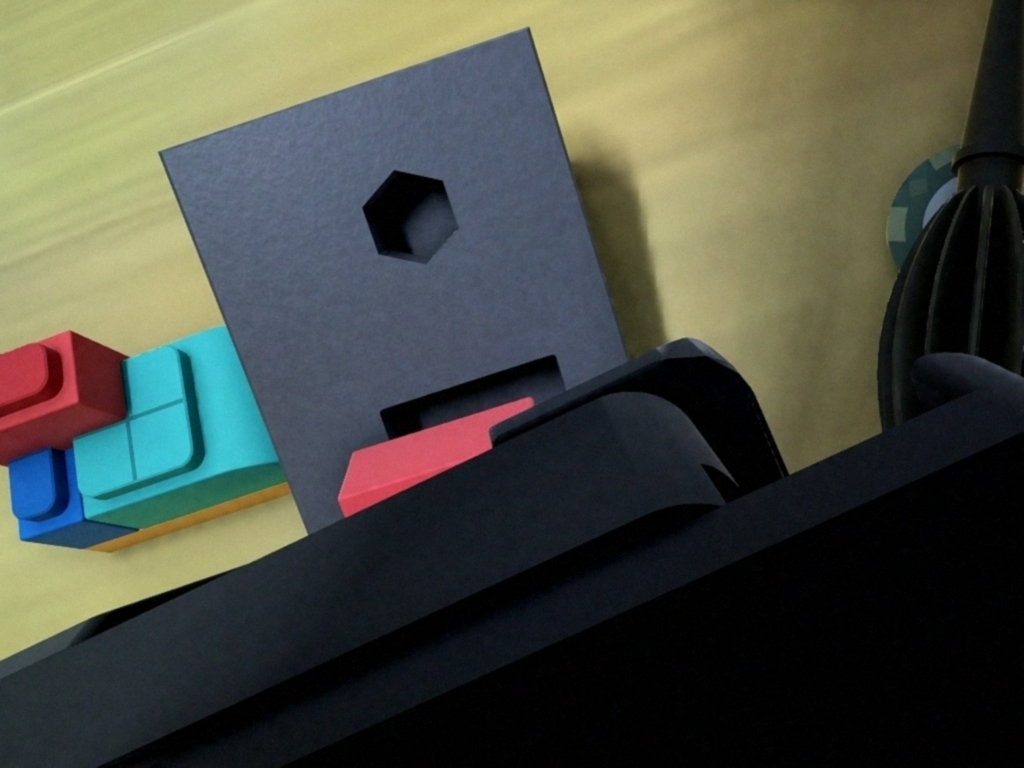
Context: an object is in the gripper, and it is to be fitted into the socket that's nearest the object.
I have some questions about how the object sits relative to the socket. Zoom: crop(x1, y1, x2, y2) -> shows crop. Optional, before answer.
crop(280, 250, 730, 700)
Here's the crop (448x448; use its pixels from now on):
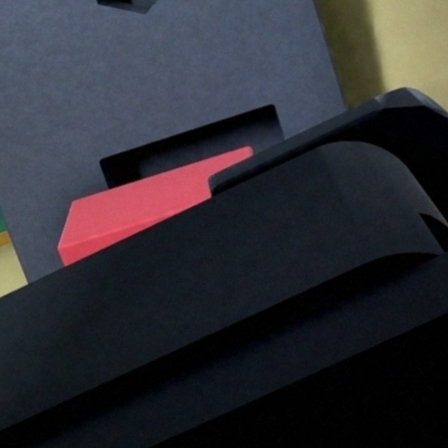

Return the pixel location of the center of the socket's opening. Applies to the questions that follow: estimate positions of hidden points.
(200, 174)

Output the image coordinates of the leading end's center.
(175, 214)

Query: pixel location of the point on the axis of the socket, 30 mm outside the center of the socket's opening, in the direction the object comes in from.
(199, 225)

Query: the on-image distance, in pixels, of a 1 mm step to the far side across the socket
5.5

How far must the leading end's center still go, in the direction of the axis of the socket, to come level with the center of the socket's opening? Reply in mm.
Can't tell exactly when looking along the axis: about 0 to 12 mm. A look from the side would settle it.

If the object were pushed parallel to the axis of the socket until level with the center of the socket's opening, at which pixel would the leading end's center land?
(176, 201)

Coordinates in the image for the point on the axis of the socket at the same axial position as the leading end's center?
(200, 187)

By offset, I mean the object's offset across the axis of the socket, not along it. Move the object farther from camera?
No

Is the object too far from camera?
Yes

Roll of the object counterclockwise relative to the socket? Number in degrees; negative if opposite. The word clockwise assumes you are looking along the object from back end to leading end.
0

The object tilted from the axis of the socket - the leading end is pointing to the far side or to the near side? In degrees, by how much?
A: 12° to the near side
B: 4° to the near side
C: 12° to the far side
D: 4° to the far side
B

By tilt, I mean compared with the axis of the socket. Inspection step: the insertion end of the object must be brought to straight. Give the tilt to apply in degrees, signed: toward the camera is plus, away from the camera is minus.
-4°
